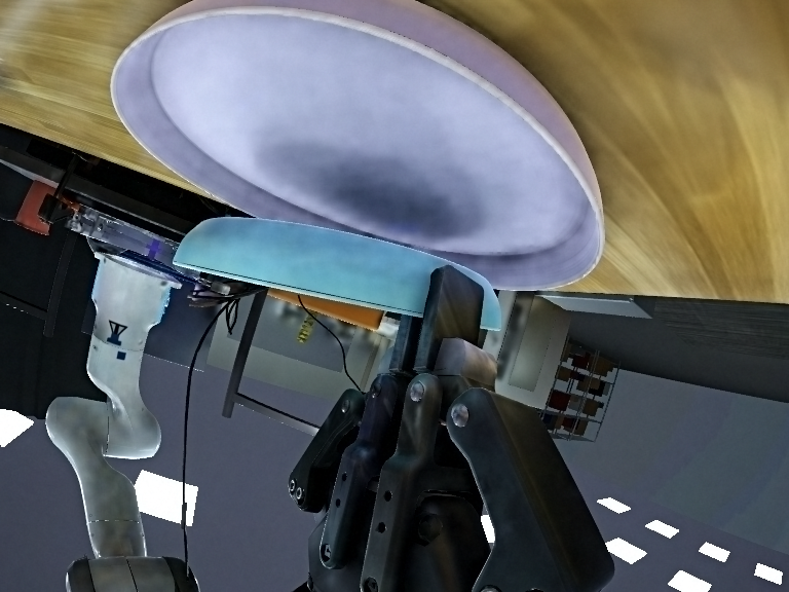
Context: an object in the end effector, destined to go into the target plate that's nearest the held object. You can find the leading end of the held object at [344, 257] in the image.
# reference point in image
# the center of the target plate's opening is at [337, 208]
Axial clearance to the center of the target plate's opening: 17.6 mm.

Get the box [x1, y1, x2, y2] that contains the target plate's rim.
[115, 18, 599, 289]

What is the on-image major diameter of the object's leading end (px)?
296

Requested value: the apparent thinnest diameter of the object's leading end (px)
38

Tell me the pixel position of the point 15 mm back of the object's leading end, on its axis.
[339, 282]

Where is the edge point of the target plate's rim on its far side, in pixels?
[328, 247]

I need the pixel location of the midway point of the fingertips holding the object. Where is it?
[447, 283]

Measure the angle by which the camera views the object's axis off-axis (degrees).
84

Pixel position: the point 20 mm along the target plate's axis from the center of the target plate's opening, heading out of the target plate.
[323, 245]

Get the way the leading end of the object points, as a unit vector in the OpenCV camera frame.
[0.20, -0.98, 0.03]

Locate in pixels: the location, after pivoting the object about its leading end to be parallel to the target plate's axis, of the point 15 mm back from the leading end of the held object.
[335, 281]

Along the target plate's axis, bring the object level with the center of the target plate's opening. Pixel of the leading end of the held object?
[355, 229]

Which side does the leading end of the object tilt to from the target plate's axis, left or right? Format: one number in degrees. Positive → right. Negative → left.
-8

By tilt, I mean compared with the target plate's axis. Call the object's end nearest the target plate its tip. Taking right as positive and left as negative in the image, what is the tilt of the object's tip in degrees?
-8°

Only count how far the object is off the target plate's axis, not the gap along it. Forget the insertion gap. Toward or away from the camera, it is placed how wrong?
Too far away from the camera

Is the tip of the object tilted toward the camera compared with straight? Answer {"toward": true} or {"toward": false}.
{"toward": true}

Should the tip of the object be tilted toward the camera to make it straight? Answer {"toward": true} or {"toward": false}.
{"toward": false}
